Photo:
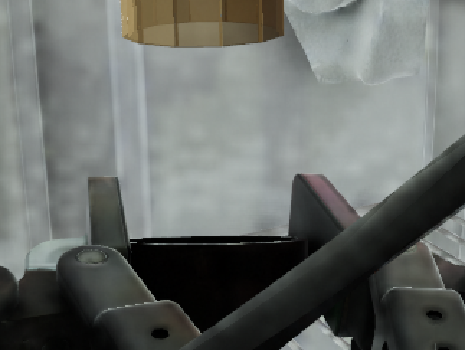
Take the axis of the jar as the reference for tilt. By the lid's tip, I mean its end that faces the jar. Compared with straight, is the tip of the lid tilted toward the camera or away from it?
The tip is tilted 22° away from the camera.

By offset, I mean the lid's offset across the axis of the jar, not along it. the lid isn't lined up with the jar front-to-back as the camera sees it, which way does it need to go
back, away from the camera

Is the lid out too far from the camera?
No

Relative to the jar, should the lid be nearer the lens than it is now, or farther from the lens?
Farther
